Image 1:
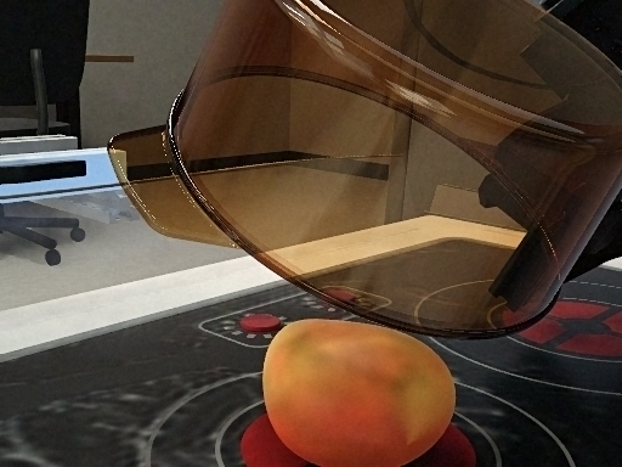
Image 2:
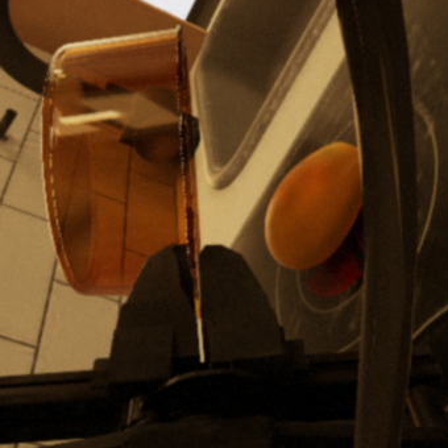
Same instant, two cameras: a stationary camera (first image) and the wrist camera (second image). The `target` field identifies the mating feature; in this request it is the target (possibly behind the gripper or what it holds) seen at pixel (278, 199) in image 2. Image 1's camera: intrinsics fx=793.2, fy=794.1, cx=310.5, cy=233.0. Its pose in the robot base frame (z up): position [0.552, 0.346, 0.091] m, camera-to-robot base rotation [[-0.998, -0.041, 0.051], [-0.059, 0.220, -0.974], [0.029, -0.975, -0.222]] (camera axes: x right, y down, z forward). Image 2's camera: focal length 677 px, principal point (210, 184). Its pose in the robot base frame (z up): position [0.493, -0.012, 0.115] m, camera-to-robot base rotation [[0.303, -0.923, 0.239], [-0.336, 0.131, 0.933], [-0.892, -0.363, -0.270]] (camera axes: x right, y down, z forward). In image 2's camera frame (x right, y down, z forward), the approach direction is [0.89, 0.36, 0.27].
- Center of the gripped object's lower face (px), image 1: (371, 185)
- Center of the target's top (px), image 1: (365, 332)
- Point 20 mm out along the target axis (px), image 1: (369, 240)
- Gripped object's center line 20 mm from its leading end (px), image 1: (414, 101)
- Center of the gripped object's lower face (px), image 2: (193, 162)
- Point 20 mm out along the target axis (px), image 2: (224, 177)
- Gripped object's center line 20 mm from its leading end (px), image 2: (129, 167)
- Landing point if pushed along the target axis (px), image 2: (279, 198)
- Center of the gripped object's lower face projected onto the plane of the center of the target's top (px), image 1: (364, 331)
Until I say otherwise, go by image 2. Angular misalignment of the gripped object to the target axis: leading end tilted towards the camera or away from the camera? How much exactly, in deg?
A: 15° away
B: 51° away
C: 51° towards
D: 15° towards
D
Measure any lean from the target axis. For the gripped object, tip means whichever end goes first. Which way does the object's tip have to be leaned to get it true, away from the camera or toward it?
Away
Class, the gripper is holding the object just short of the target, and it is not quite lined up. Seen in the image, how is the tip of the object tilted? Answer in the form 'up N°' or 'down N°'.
up 26°
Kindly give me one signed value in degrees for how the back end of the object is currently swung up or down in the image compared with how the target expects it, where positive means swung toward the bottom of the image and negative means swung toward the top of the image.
+26°
